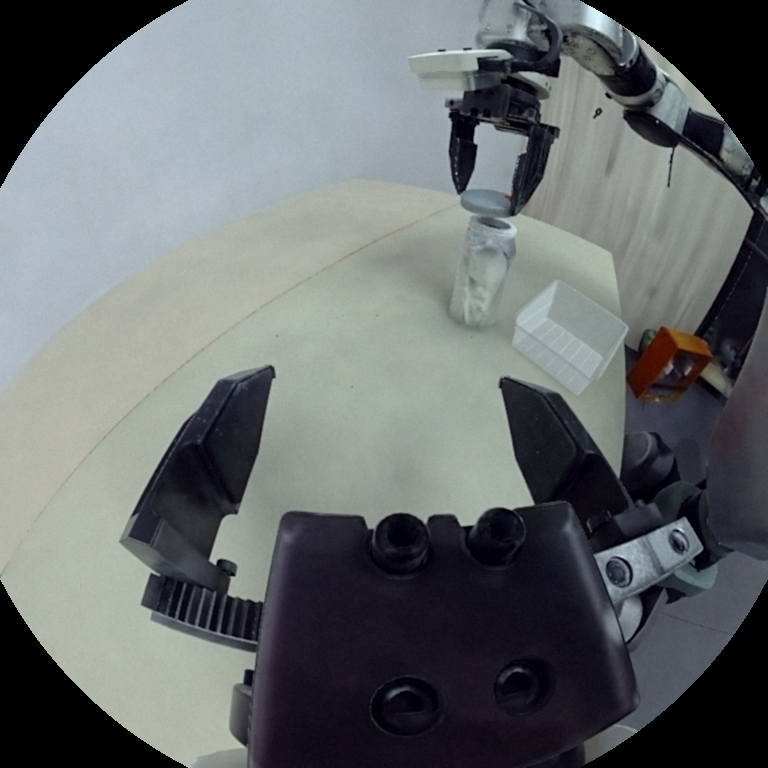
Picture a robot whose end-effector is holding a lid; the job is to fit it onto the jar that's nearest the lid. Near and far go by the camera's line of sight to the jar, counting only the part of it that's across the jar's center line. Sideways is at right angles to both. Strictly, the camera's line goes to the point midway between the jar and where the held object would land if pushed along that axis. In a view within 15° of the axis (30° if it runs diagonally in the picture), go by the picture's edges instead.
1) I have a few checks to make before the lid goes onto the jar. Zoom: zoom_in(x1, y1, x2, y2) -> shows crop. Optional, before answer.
zoom_in(440, 170, 560, 290)
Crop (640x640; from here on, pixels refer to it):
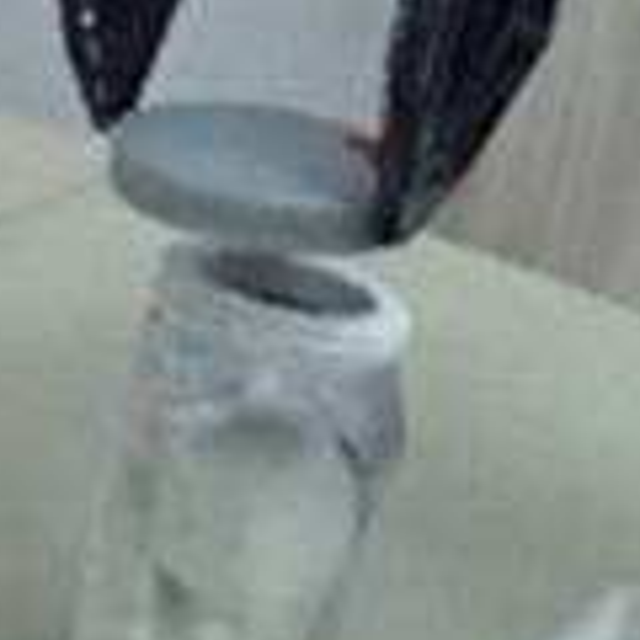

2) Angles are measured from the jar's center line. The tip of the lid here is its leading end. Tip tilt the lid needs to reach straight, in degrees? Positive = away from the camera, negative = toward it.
-7.6°

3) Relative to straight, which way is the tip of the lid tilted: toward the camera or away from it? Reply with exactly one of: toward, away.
away

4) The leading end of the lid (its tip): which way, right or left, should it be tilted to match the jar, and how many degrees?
Left, 4.3°

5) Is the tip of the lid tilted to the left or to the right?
The tip is tilted to the right.

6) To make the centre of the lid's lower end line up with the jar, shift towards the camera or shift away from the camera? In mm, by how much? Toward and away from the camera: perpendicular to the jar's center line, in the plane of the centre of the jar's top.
Can't tell exactly from this view: somewhere between 3.0 mm towards and 13.0 mm away. A closer look or another angle would help.
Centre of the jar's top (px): (285, 278)
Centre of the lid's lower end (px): (263, 195)
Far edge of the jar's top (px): (289, 248)
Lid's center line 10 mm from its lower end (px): (268, 140)
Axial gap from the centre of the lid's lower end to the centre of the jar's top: 16.2 mm
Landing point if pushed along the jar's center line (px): (246, 284)
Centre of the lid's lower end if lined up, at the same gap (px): (302, 192)
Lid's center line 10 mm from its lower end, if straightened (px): (273, 139)
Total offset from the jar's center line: 11.4 mm
